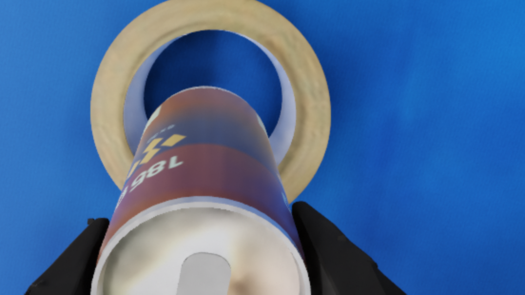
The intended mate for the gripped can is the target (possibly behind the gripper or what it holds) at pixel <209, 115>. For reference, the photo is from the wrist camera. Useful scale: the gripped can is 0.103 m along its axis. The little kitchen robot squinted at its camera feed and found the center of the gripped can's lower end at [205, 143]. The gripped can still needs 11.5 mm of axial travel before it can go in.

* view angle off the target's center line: 10 deg
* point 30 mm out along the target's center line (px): [207, 127]
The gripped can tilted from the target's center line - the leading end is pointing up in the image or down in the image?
up
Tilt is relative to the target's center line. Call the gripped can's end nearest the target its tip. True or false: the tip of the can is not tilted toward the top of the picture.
False
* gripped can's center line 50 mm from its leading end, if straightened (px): [199, 176]
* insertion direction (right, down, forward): [-0.01, -0.12, 0.99]
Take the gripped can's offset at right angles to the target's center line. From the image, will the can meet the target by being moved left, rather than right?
No
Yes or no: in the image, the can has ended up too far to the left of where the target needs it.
Yes
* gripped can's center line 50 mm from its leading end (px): [204, 197]
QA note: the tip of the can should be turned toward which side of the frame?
Right
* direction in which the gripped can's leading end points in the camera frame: [-0.03, -0.26, 0.97]
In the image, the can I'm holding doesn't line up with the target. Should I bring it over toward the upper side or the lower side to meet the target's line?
upper
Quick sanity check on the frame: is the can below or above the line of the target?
Below
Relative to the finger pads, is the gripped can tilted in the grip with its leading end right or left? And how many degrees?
0 deg
